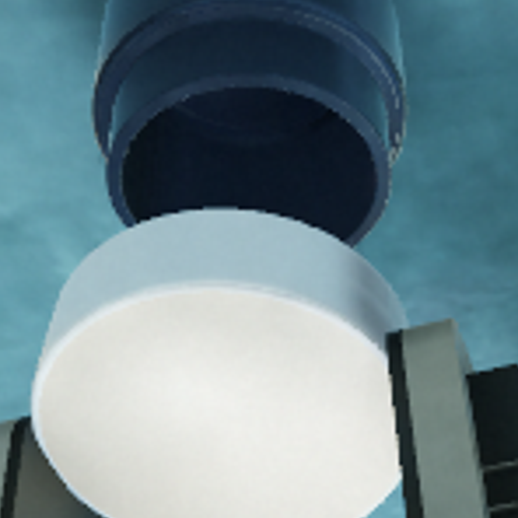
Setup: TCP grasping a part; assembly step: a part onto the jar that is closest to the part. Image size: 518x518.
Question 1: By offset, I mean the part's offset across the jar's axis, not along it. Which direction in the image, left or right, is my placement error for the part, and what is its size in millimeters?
Left, 1.7 mm
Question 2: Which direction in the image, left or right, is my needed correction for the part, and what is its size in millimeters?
Right, 1.7 mm
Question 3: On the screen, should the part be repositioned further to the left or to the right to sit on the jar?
It should be repositioned further to the right.
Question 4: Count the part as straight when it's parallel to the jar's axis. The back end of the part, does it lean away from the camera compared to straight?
No
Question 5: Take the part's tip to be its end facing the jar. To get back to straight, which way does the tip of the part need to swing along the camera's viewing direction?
Toward the camera
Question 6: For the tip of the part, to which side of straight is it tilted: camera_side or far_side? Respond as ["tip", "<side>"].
["tip", "far_side"]
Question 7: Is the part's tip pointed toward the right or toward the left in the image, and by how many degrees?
Toward the right, 3°
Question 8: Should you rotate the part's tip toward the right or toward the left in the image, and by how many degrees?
Toward the left, 3°
